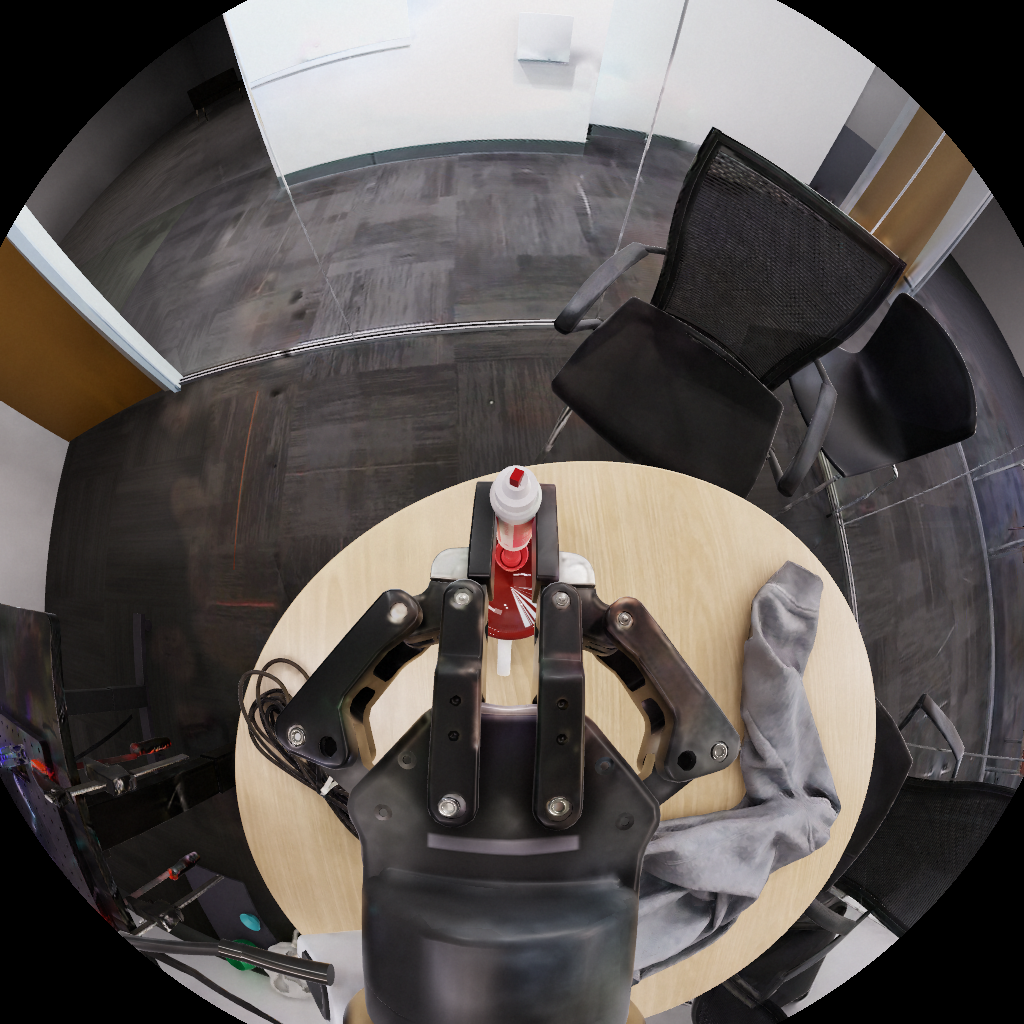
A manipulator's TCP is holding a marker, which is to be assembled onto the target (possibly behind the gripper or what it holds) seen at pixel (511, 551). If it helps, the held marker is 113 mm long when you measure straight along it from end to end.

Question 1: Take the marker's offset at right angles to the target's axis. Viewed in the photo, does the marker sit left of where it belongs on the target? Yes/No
No
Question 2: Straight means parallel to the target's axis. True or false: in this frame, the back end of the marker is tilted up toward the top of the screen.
False
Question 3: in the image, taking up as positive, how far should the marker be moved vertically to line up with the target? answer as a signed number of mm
-9.1 mm
